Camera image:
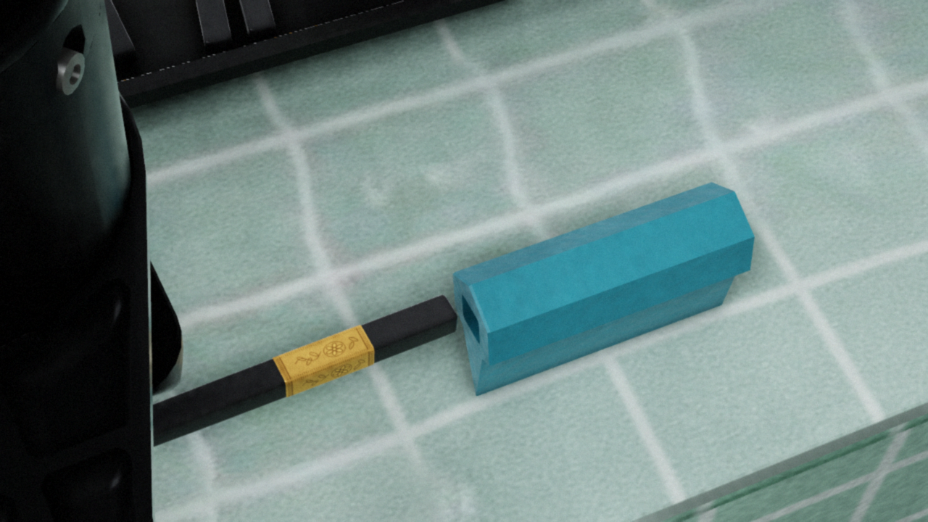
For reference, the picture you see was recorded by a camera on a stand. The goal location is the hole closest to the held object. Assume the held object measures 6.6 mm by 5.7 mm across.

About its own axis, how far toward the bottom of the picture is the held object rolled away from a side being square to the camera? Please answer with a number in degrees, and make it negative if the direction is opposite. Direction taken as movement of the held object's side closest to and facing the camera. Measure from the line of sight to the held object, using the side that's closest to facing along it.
-33

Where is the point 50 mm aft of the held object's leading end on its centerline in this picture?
(208,405)

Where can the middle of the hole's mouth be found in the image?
(470,319)

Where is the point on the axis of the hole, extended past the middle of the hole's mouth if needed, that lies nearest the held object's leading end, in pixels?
(455,325)

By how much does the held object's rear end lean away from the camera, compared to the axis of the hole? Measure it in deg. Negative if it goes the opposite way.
-5

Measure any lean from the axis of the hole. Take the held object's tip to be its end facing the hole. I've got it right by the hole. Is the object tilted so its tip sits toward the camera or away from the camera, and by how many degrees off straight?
Tip away from the camera, 5°

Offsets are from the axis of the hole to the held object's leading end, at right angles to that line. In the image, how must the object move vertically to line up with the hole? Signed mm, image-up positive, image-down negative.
-2.5 mm

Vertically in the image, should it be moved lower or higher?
Lower

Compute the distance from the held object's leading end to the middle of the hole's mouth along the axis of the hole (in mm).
3.4 mm

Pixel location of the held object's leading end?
(451,312)

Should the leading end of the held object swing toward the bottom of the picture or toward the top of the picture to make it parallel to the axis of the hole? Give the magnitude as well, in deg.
down, 1°

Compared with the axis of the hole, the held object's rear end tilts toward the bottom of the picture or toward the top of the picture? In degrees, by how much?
down, 1°

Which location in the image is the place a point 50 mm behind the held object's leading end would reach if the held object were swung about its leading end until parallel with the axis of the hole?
(204,400)

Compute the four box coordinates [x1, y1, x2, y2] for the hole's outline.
[461, 292, 480, 346]

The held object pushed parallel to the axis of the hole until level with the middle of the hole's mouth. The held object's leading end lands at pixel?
(467,306)

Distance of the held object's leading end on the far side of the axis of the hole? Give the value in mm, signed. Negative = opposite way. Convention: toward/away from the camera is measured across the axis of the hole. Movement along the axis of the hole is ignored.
-0.9

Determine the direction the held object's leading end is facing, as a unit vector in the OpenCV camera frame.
[0.89, -0.33, 0.32]
